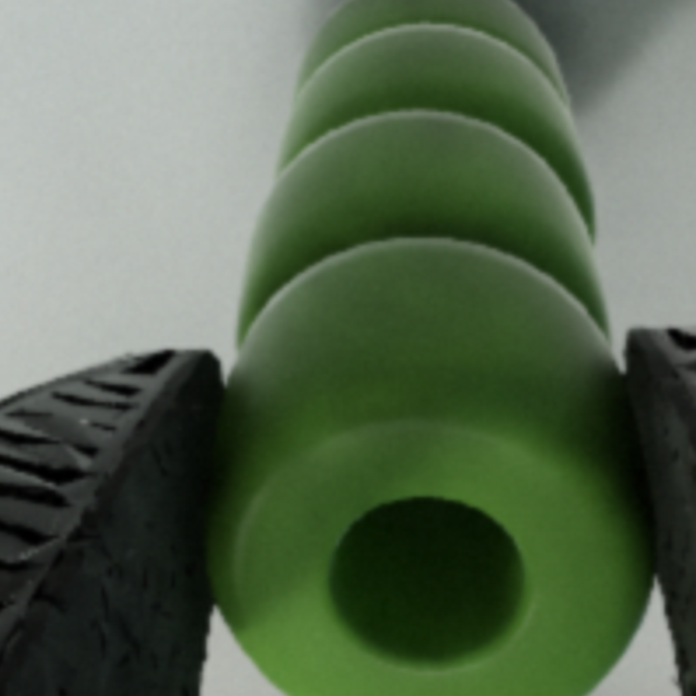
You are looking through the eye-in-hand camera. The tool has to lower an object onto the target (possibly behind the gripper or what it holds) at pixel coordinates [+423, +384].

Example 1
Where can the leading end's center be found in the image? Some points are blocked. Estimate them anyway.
x=424, y=394
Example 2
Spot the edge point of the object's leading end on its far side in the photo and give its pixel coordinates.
x=432, y=550
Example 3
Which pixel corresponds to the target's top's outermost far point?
x=431, y=536
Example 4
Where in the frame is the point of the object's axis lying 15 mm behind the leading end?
x=427, y=536
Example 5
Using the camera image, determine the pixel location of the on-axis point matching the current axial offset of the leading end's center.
x=424, y=397
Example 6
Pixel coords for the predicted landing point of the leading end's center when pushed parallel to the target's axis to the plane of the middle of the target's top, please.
x=423, y=381
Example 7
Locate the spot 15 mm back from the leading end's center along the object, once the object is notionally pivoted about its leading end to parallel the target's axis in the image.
x=431, y=536
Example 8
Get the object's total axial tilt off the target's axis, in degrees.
1.0°
